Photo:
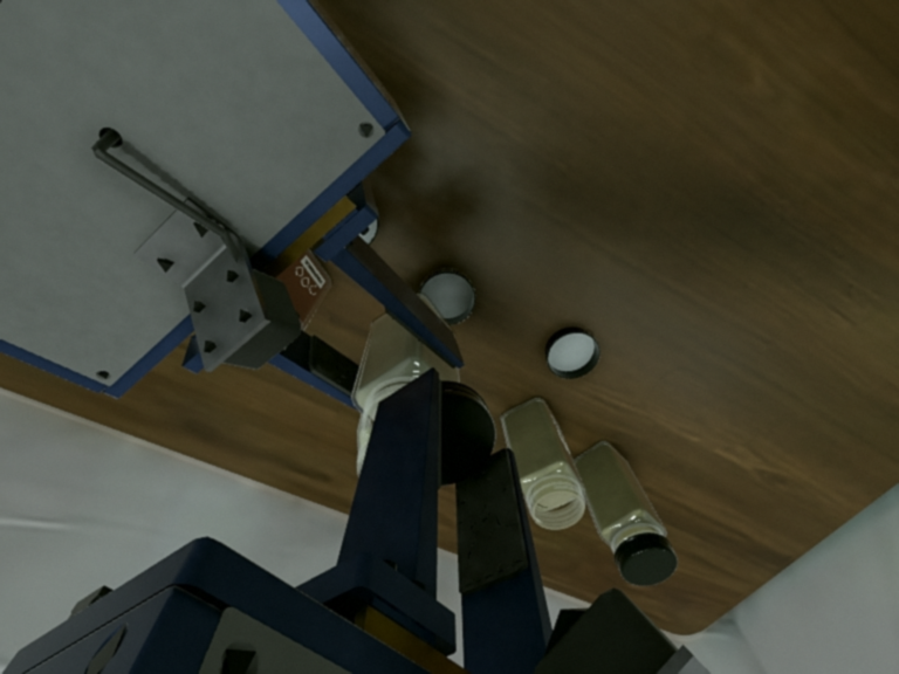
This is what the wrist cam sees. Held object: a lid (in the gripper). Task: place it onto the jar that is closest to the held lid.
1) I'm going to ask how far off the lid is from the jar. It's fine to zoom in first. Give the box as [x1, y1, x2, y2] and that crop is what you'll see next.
[350, 290, 590, 530]
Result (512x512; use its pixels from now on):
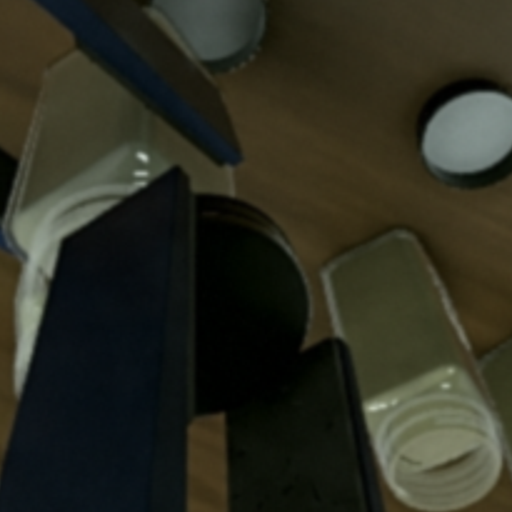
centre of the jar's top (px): (118, 302)
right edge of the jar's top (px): (209, 304)
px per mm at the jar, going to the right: 5.1
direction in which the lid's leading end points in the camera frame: [-0.21, -0.34, 0.92]
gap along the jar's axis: 5.0 mm
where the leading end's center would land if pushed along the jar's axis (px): (191, 275)
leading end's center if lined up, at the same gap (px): (117, 318)

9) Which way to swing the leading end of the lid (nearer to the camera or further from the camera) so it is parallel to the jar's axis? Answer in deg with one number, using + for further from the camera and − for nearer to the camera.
-6

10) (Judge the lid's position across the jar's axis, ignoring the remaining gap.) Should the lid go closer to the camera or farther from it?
Farther

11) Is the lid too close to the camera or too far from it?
Too close

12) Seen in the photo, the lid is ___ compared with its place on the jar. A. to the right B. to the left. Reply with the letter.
A

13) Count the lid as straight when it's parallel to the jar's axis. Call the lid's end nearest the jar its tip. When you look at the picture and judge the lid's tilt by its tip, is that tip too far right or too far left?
The tip is too far left.

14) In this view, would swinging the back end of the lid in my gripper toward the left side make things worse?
No
